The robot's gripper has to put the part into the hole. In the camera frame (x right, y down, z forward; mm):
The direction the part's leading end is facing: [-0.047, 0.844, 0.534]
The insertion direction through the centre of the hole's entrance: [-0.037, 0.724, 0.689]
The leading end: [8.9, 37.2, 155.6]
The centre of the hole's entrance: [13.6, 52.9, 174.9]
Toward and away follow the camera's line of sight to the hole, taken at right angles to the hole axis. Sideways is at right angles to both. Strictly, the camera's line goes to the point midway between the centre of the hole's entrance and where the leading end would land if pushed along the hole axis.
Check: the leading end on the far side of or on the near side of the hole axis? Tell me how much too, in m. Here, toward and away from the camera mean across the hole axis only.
0.0041 m to the near side

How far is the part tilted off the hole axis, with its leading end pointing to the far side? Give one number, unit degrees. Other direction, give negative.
-11.2

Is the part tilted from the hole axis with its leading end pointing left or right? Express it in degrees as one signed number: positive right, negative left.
1.5

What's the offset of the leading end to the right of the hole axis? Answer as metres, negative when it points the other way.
-0.0050
